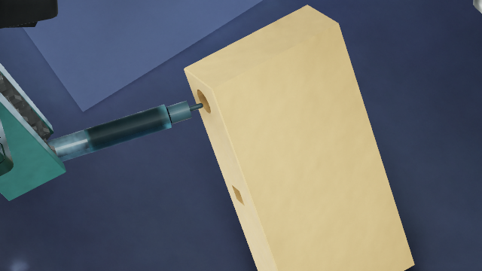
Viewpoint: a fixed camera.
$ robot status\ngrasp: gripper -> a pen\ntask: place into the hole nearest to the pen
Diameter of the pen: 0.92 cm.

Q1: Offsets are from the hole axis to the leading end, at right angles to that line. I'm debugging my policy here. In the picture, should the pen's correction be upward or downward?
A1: Upward

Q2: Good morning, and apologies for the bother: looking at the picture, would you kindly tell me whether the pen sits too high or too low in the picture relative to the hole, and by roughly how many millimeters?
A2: Too low, by 1.0 mm

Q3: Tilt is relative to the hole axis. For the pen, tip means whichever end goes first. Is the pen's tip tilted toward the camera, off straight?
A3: Yes.

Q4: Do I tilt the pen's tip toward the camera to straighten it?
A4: No.

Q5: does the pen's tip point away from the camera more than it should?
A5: no

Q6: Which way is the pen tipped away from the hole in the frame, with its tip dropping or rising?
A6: dropping

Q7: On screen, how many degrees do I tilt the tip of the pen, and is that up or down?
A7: 10°, up
